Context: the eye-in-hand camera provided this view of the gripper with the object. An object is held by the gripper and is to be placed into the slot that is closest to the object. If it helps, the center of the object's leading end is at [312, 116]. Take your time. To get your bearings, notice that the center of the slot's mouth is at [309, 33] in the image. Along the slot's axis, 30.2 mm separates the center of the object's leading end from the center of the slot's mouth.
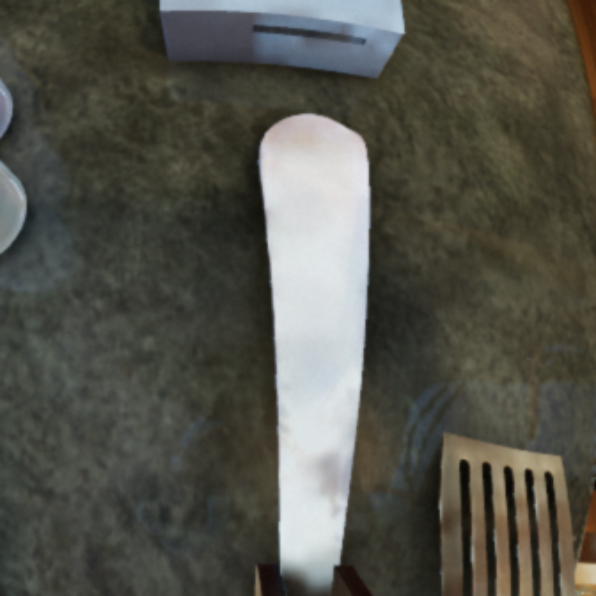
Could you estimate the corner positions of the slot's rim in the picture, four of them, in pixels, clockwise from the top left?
[252, 24], [367, 38], [363, 45], [252, 32]

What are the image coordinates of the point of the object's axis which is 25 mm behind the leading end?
[315, 168]

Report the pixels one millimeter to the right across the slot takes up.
2.9

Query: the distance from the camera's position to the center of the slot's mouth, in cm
21.4 cm

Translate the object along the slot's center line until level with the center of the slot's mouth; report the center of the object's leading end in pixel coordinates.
[311, 56]

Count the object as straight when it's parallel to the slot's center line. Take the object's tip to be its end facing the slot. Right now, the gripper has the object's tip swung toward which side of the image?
Left

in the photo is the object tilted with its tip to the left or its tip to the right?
left

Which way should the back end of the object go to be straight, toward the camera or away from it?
Away from the camera, by 8°.

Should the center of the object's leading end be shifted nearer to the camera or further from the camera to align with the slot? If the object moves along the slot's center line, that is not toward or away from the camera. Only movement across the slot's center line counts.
Nearer

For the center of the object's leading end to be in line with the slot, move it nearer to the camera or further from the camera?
Nearer
